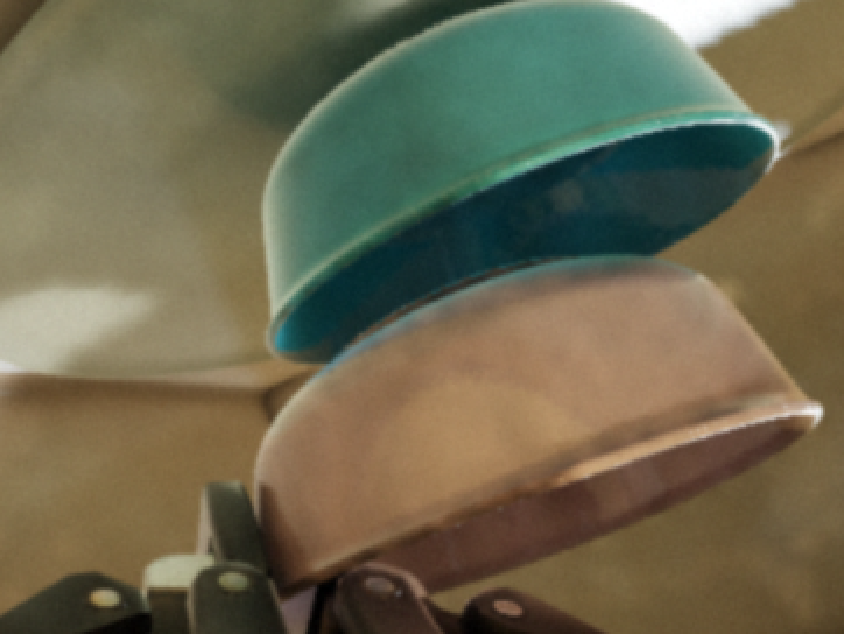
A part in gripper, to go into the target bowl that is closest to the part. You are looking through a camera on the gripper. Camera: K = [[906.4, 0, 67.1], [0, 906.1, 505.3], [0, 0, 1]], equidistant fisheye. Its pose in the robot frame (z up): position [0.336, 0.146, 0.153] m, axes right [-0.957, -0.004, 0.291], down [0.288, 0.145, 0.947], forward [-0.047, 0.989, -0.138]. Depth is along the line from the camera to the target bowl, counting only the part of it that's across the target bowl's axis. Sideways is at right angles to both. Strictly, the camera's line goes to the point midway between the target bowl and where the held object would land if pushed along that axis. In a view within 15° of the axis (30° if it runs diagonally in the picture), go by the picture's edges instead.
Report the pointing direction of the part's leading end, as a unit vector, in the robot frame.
[-0.06, 0.14, -0.99]

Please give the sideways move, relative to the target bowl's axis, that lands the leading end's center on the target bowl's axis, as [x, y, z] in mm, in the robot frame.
[-18.5, -4.5, 0.0]

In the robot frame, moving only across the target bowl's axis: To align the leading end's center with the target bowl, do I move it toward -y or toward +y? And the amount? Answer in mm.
5 mm -y

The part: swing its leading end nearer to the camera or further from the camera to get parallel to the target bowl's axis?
Nearer

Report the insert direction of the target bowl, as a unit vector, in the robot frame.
[0.00, 0.00, -1.00]

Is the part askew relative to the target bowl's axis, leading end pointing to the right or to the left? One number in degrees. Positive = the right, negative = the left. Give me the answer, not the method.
-1

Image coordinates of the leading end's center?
(470, 341)

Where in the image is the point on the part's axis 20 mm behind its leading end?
(506, 434)

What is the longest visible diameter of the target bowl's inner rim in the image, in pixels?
532

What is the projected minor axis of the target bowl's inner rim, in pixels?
131

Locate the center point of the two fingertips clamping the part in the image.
(249, 527)

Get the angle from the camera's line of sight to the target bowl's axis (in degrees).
77

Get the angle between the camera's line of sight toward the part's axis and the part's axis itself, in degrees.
72

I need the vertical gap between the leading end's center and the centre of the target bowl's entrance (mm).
12

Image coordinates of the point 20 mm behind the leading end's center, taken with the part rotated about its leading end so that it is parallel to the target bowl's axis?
(506, 436)
